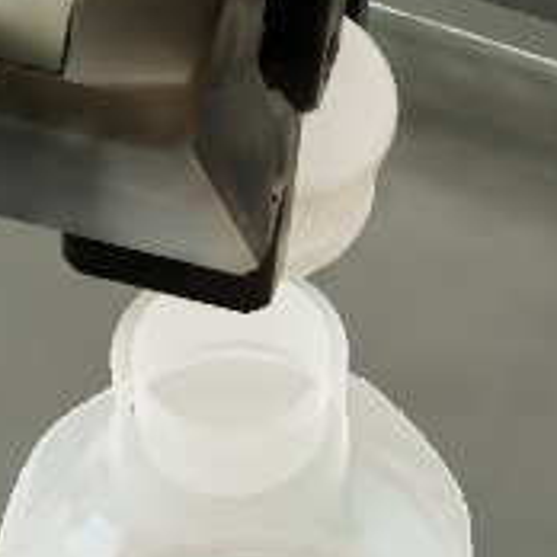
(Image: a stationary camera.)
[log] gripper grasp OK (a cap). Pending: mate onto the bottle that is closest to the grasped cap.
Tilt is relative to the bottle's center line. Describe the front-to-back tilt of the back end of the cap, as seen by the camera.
Leaning toward the camera
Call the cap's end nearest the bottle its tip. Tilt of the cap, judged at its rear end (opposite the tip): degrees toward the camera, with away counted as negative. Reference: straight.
8°
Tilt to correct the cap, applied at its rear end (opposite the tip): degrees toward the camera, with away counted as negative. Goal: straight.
-8°
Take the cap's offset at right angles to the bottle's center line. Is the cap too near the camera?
No
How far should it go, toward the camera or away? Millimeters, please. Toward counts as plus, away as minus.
+1 mm
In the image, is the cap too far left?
No
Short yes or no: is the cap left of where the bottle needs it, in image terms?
No
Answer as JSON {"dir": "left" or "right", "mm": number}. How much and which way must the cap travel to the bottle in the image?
{"dir": "left", "mm": 2}
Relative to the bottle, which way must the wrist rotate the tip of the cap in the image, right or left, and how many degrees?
Right, 12 degrees
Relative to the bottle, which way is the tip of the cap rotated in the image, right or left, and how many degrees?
Left, 12 degrees
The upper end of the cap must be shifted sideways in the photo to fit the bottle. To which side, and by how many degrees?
Left, 12°
